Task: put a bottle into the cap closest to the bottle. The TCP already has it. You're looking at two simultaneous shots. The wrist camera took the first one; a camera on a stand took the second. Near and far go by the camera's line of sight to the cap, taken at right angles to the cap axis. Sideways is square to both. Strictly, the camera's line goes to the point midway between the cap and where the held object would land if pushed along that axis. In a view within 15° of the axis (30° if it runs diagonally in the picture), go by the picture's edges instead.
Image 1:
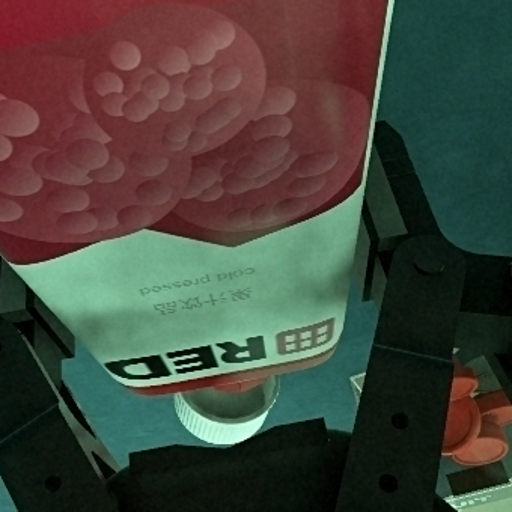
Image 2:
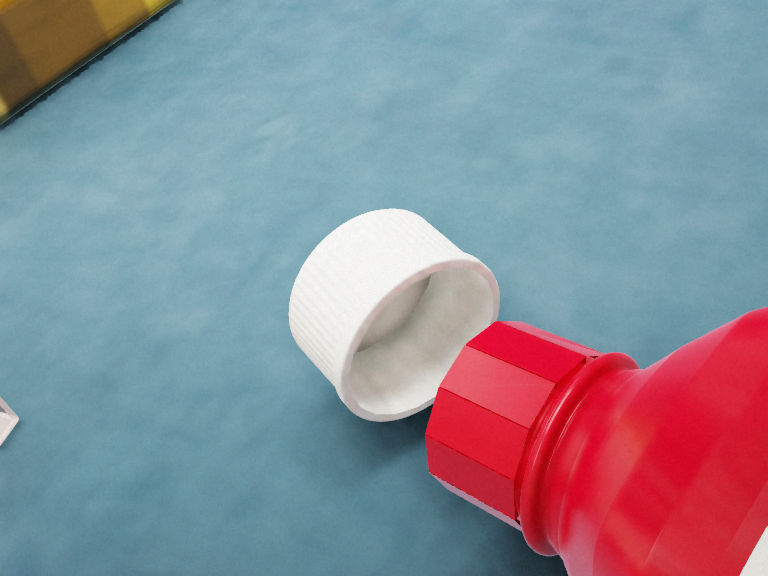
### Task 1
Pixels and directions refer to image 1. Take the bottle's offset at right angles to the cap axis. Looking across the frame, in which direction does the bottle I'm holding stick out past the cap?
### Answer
To the left.
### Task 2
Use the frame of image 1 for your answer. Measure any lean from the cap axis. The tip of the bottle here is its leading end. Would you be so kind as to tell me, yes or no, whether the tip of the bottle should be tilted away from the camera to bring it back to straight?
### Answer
No
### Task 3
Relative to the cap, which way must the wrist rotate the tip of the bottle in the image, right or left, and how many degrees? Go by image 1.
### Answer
Left, 11.1 degrees
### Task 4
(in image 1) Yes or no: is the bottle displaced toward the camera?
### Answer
No
